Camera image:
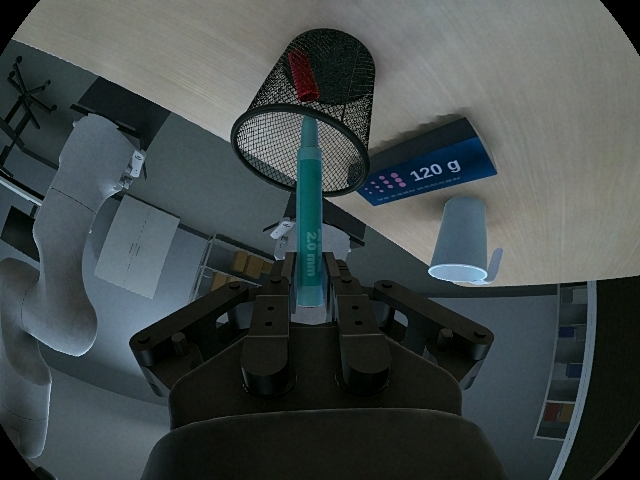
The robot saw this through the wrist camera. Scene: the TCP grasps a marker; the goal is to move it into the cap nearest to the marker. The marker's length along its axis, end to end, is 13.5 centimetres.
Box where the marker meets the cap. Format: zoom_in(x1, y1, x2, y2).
zoom_in(250, 60, 350, 160)
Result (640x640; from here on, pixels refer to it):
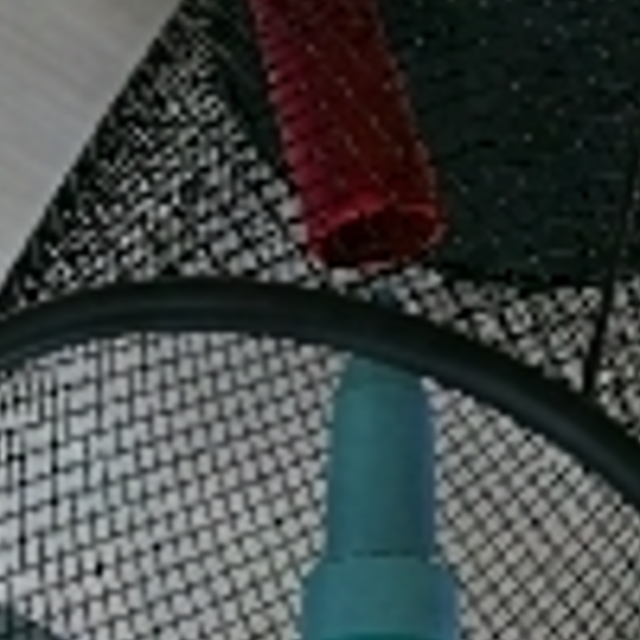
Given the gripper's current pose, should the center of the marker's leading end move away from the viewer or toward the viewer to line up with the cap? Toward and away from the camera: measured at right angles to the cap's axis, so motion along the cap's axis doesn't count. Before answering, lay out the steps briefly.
Leading end at (383, 292), cap at (378, 238)
Gap along the axis ≈ 11.1 mm
Pushed straight in, it lands at (360, 208)
Its miss has a component of 33.6 px toward the viewer
Scale that way ≈ 3.76 px/mm
Offset = 33.6 / 3.76 = 8.9 mm
Final answer: away
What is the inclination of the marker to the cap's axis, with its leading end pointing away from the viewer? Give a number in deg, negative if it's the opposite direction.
9
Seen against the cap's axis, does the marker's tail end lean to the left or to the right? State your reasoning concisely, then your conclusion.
Leading end at (383, 292)
30 mm back along its center line: (380, 535)
If it were straight, that would be at (448, 539)
The difference has a component of 63.9 px to the left
At about 9.6 px/mm, that's 63.9 / 9.6 = 6.7 mm
Its tail end leans asin(6.7 / 30) = 13° that way, so its leading end points to the right
Final answer: left
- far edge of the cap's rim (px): (384, 262)
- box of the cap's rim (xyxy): [320, 209, 436, 266]
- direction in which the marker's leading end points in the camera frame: [-0.01, -1.00, 0.03]
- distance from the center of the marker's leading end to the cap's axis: 9.0 mm
